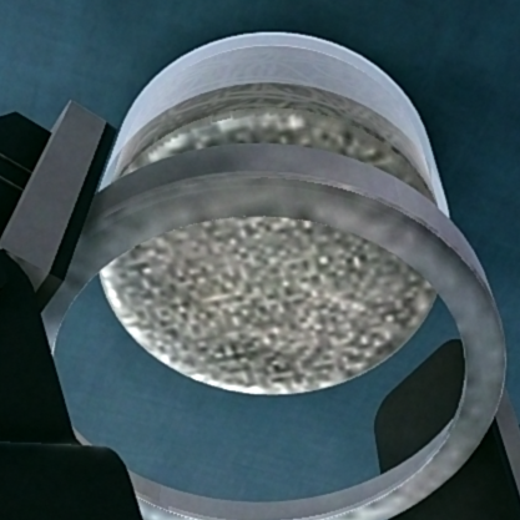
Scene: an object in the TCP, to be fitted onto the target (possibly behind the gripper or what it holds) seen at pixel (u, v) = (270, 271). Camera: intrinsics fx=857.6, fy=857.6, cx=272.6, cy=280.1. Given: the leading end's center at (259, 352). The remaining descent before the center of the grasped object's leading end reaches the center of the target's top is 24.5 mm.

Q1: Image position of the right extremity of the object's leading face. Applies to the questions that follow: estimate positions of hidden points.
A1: (490, 358)
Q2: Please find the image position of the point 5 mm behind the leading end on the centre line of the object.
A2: (259, 378)
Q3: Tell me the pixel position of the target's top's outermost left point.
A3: (94, 264)
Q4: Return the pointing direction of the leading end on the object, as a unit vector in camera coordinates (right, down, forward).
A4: [-0.01, -0.58, 0.81]
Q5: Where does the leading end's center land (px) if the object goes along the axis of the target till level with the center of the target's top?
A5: (264, 251)
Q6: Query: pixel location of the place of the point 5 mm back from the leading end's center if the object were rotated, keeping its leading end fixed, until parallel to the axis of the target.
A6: (258, 378)
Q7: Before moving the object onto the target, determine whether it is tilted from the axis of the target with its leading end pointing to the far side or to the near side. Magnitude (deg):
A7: 0 degrees
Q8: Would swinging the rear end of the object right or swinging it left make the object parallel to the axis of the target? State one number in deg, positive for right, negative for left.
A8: -1
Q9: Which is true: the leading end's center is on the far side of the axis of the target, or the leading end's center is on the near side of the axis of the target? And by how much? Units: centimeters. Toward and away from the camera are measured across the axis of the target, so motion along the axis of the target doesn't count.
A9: near side, 0.4 cm
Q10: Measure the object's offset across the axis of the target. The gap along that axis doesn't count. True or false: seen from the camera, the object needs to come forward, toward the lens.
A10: False
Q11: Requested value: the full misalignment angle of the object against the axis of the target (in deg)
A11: 1 degree
